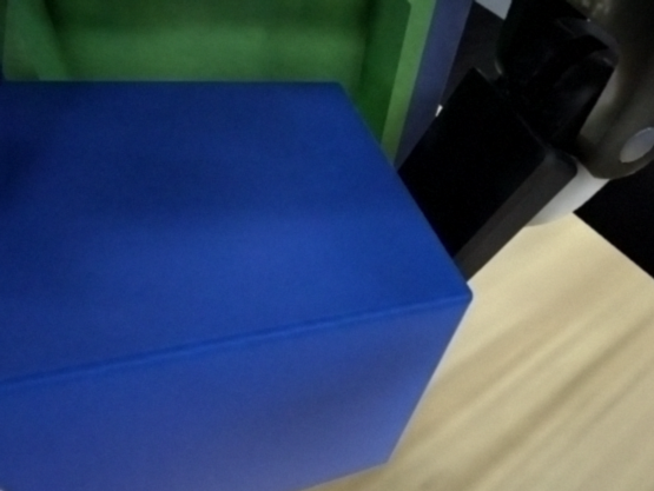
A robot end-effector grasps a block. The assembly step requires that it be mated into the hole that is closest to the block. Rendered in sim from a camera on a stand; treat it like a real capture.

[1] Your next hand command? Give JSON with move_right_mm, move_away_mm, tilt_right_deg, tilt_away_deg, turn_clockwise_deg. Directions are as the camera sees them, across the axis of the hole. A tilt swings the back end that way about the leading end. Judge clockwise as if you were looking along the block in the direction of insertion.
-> {"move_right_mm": 8.7, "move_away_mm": -9.7, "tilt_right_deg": -3, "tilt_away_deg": 4, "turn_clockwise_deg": -1}
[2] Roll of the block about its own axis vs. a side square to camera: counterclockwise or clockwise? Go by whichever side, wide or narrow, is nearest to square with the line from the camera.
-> Clockwise
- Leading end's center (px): (203, 205)
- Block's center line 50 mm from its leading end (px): (252, 442)
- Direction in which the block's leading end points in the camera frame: [-0.35, -0.73, 0.58]
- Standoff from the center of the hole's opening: 3.6 mm
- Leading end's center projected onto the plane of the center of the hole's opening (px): (202, 193)
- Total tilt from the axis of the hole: 5 degrees
